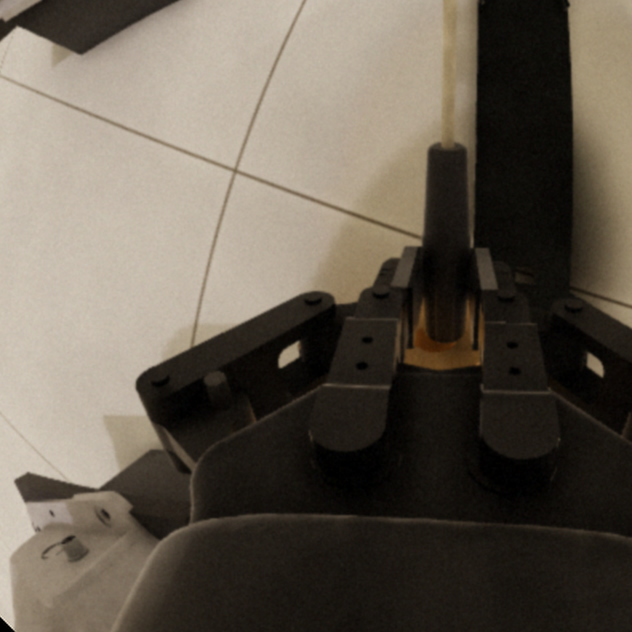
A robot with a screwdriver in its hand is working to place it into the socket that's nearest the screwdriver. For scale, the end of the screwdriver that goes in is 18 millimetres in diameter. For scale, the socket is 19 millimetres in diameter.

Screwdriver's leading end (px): (445, 332)
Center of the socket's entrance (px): (434, 338)
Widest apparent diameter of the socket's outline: 44 px
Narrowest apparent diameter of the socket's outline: 27 px
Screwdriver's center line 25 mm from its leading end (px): (445, 286)
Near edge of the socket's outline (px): (433, 352)
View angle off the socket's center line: 52 degrees
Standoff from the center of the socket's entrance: 3 mm
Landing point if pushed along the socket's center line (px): (445, 338)
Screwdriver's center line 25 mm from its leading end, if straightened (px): (447, 282)

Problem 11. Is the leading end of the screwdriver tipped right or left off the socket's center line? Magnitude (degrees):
Right, 1 degree

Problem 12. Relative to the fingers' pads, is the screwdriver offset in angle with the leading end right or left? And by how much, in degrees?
0 degrees

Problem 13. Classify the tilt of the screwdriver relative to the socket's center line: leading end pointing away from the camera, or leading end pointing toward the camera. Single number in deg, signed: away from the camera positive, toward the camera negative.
7
